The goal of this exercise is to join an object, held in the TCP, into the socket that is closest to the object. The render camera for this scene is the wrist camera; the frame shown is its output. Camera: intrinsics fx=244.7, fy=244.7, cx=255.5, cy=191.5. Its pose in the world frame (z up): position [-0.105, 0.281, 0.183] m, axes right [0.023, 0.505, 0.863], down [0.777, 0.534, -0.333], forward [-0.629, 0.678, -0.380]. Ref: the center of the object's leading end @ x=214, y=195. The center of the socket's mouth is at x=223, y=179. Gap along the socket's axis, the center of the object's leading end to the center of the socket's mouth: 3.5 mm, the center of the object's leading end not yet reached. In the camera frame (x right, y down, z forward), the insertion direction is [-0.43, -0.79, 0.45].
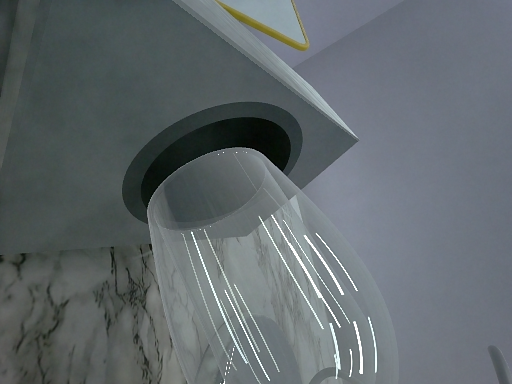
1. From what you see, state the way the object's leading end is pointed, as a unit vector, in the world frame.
[-0.87, -0.35, -0.34]
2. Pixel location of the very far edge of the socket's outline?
x=235, y=209
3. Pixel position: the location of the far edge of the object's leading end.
x=226, y=218
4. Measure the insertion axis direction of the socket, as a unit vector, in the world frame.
[-0.90, -0.33, -0.28]
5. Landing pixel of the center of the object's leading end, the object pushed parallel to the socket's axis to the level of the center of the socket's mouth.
x=211, y=189
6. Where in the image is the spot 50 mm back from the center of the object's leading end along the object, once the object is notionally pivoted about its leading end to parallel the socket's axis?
x=261, y=302
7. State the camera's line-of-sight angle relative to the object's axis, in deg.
60°
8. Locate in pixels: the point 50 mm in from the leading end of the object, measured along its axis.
x=269, y=297
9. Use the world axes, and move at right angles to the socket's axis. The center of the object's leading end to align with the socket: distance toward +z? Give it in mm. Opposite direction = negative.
7
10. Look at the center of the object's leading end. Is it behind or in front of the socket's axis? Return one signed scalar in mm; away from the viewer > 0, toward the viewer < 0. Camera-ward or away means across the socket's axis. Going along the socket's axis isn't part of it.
3
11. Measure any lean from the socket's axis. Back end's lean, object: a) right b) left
a
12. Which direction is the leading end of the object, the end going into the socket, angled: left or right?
left
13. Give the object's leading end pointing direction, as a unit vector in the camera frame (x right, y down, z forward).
[-0.49, -0.75, 0.44]
